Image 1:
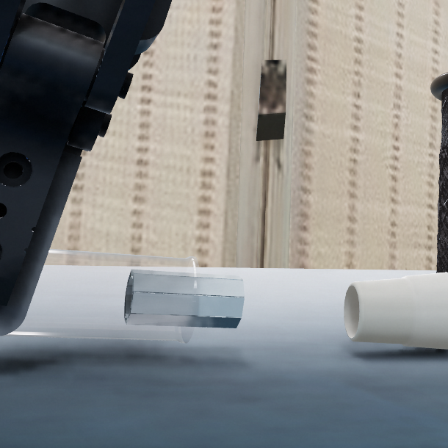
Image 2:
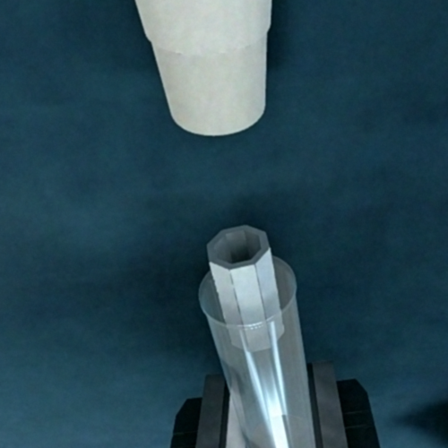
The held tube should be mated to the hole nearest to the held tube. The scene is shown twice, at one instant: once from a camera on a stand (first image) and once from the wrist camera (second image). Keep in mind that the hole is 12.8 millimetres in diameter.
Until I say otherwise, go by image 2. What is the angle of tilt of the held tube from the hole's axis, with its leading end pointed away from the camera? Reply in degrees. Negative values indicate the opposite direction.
+4
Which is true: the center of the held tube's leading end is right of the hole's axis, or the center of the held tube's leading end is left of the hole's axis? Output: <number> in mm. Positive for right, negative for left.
0
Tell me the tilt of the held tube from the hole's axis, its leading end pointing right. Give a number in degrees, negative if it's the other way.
-4
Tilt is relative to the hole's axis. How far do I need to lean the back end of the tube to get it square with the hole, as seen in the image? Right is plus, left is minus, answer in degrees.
-4°
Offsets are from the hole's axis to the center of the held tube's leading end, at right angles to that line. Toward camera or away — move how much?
3 mm away from the camera.
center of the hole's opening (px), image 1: (351, 311)
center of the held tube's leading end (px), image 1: (237, 301)
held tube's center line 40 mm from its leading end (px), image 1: (52, 293)
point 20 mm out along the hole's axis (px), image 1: (271, 312)
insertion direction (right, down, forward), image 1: [0.93, 0.06, 0.37]
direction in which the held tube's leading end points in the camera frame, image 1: [0.89, 0.13, 0.44]
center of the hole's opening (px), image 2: (218, 110)
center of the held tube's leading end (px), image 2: (237, 246)
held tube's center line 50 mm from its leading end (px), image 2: (271, 396)
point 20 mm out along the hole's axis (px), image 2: (230, 204)
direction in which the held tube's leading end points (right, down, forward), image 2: [-0.09, -0.75, -0.65]
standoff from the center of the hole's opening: 28 mm
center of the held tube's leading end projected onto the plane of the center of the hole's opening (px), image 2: (222, 119)
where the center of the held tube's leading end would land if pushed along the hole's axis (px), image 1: (352, 301)
